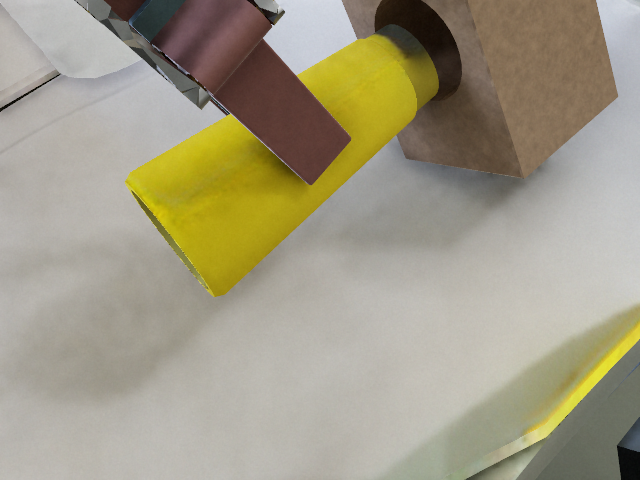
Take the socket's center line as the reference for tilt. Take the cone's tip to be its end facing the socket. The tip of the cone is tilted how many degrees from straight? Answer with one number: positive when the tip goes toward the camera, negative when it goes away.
+9°

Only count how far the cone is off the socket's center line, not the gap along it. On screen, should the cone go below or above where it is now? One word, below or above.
above
